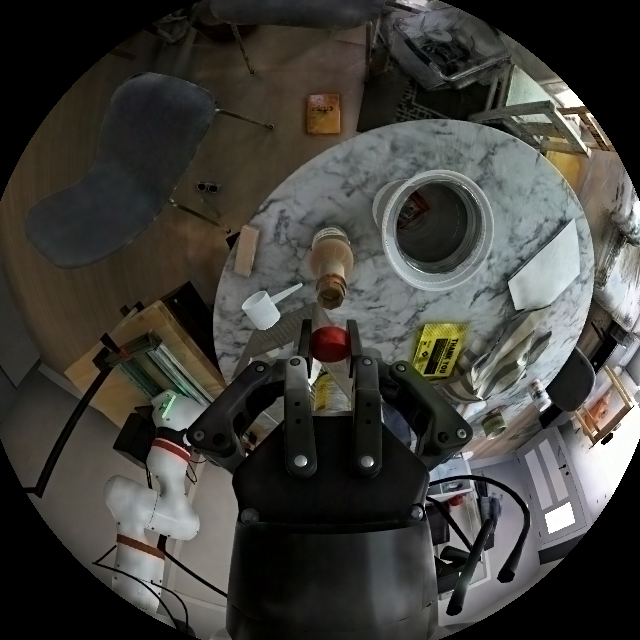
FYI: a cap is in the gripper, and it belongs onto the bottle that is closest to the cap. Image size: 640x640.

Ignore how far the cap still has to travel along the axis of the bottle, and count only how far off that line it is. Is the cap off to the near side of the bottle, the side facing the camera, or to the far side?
far
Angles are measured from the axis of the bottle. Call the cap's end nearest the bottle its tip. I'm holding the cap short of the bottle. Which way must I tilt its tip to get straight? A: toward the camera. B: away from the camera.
B
